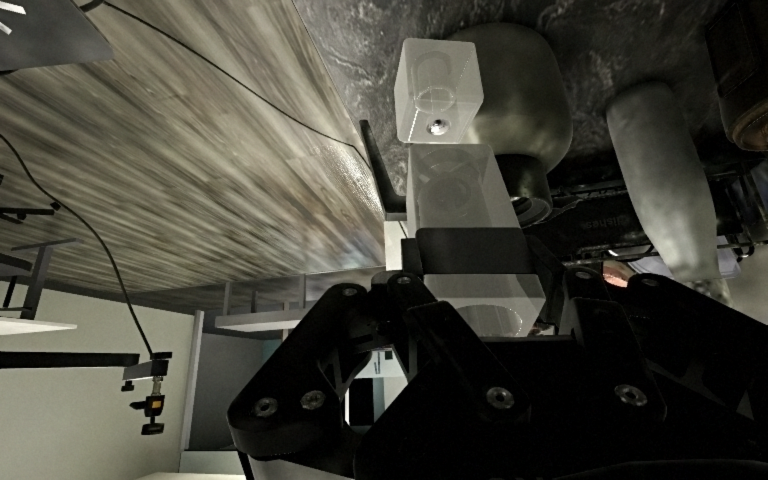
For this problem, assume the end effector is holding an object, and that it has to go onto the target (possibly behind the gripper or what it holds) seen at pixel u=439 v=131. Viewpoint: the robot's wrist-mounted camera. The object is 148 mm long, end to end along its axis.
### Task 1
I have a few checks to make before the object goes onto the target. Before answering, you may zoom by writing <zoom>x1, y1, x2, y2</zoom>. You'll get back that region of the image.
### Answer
<zoom>380, 100, 540, 260</zoom>
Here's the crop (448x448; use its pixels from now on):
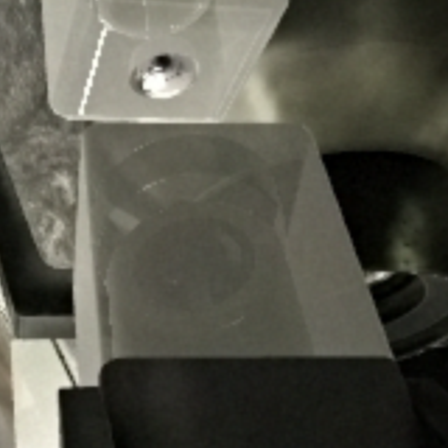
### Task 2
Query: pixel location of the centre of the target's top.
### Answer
(165, 87)
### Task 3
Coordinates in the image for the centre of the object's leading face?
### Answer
(183, 214)
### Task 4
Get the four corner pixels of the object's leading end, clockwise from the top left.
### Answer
(81, 120), (314, 120), (271, 295), (72, 295)
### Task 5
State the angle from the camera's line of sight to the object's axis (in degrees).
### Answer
38 degrees
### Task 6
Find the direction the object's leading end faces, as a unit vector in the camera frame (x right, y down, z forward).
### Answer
[0.00, -0.73, 0.68]
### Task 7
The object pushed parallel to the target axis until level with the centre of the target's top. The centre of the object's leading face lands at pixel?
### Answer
(168, 86)
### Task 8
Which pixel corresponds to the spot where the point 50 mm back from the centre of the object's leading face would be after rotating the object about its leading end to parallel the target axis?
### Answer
(209, 432)
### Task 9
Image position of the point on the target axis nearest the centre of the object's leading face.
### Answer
(180, 215)
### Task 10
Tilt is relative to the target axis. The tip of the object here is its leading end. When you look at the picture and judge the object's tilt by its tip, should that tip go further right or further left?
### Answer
The tip should go further right.
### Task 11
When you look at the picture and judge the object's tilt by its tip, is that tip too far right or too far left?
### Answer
The tip is too far left.
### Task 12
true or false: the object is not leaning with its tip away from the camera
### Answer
false
